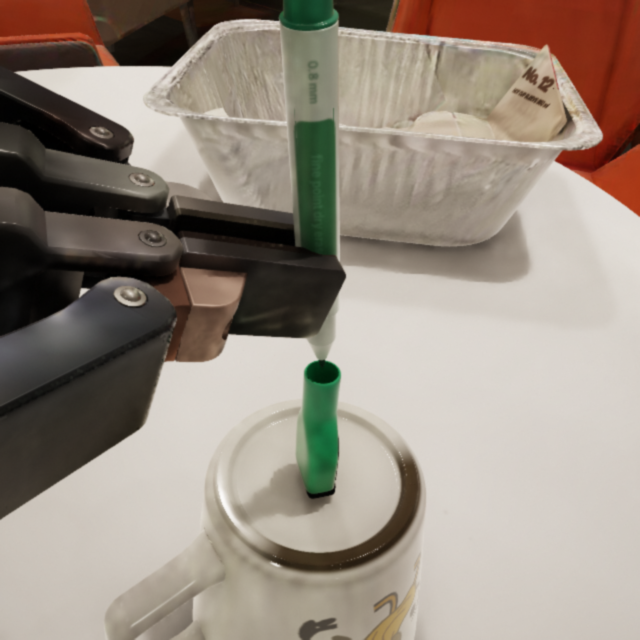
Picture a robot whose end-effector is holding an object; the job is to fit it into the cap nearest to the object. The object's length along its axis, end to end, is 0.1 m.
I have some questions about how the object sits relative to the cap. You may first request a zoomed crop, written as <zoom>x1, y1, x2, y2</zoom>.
<zoom>270, 310, 370, 410</zoom>
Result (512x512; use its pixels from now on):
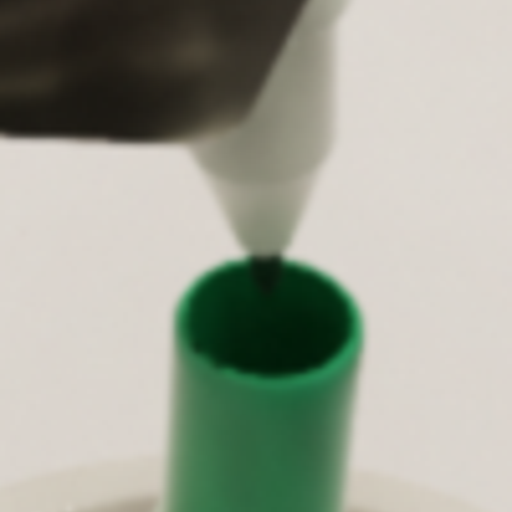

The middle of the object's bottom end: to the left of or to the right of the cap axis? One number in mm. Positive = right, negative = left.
-0.2

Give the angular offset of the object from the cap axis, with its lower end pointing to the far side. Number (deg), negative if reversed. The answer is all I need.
8

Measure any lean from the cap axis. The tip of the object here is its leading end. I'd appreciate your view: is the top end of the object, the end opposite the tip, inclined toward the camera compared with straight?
Yes

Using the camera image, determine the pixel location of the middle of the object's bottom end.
(267, 296)

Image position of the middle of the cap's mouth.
(269, 318)

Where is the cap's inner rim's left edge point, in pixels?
(185, 311)

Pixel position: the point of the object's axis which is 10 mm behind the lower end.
(262, 177)

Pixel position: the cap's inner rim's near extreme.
(264, 377)

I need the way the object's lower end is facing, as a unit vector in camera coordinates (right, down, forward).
[0.03, 0.69, 0.72]

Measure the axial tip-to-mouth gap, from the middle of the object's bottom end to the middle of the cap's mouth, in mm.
1.4 mm

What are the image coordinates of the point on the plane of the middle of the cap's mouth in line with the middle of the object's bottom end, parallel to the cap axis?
(265, 315)
